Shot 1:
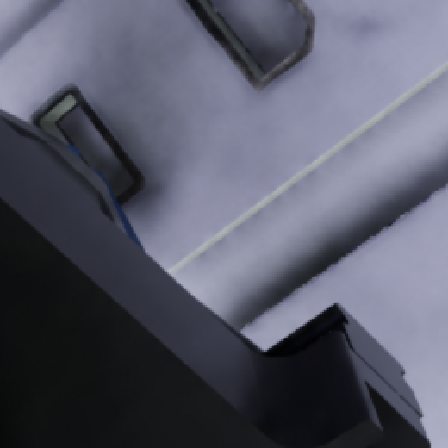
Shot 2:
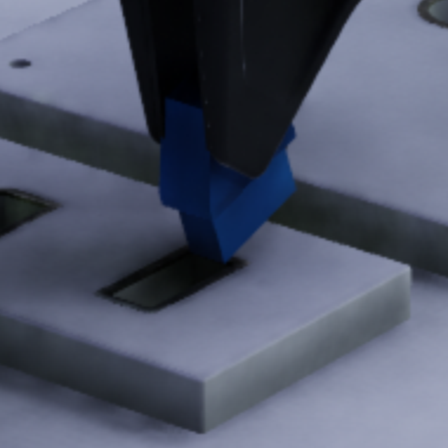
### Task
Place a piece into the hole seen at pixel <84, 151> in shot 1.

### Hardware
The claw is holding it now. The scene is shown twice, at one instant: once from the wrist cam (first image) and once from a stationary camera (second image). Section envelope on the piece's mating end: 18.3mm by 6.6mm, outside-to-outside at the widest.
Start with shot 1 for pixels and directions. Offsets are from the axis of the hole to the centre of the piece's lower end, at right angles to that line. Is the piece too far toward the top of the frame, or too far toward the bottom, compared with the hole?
Too far toward the bottom
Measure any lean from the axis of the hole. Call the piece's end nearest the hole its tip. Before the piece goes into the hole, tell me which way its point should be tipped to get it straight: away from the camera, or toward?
Away
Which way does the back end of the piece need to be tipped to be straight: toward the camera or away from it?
The back end needs to be tipped toward the camera.
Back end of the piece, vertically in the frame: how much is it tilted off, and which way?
17°, up
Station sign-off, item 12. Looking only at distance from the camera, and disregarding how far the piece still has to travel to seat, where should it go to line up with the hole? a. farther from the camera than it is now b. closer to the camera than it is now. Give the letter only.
a
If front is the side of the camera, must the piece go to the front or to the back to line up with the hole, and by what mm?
To the back, 5.1 mm.
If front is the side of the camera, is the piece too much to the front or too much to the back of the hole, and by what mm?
Too much to the front, 5.1 mm.
